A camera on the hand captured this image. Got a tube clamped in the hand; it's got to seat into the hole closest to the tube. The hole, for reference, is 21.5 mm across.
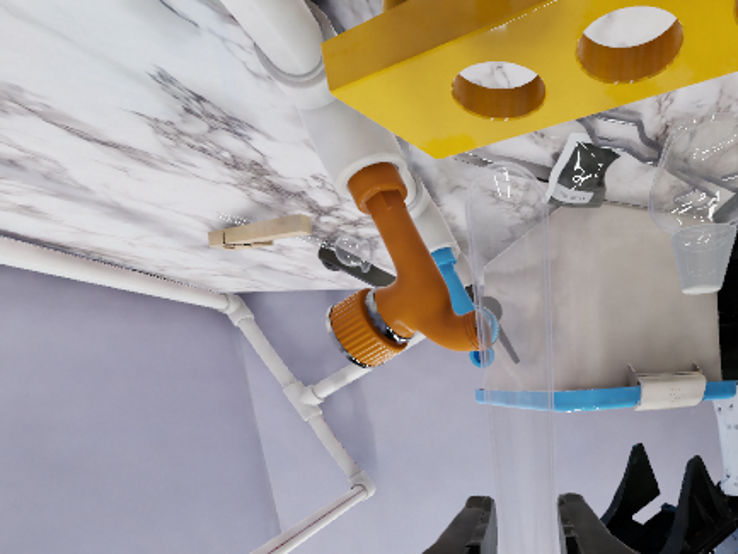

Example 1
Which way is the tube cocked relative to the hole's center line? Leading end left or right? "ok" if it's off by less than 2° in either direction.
ok

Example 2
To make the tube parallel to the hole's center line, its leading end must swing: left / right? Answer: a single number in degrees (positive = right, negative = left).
0

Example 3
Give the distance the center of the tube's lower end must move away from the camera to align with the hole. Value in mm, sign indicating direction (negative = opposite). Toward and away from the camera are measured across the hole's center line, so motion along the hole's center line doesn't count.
10.4

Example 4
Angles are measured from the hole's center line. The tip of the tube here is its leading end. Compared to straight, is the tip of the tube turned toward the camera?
Yes

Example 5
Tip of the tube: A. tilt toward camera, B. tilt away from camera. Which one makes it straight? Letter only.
B

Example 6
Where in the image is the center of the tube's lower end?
(503, 161)

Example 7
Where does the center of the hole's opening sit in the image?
(499, 94)

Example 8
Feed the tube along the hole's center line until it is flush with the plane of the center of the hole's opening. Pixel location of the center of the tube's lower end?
(497, 64)

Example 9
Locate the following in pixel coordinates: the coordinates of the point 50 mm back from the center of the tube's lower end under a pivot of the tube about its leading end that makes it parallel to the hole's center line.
(518, 388)

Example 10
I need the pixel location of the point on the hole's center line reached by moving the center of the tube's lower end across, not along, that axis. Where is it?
(505, 181)
